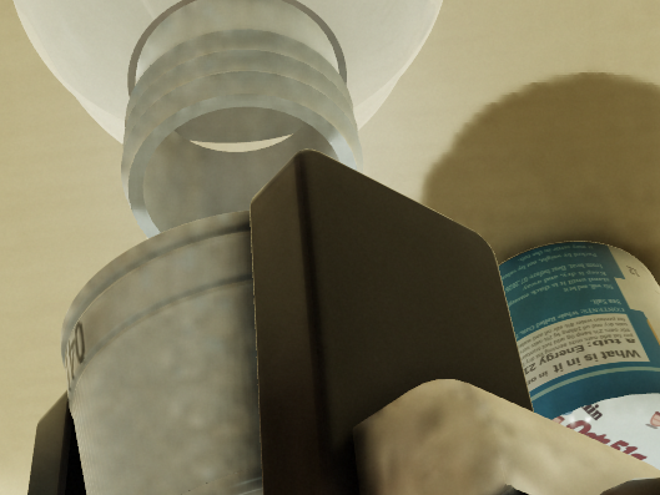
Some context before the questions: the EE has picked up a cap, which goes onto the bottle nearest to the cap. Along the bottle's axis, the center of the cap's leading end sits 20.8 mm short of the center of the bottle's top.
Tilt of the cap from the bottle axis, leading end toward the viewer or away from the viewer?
toward
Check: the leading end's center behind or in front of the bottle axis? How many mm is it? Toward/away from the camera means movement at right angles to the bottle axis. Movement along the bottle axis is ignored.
1.4 mm in front
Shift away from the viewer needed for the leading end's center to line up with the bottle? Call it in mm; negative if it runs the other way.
1.4
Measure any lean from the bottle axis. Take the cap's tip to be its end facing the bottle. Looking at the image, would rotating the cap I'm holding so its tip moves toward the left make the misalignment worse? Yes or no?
Yes
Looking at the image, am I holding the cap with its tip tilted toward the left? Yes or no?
Yes
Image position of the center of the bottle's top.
(243, 189)
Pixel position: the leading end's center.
(235, 317)
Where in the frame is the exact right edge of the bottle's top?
(360, 183)
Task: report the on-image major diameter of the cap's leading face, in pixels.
350
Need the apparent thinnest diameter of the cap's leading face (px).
192
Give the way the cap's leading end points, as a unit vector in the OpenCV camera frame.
[-0.20, -0.70, 0.68]
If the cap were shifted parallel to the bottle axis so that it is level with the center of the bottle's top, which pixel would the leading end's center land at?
(230, 179)
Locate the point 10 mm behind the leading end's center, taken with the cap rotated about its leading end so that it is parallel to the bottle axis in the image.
(239, 400)
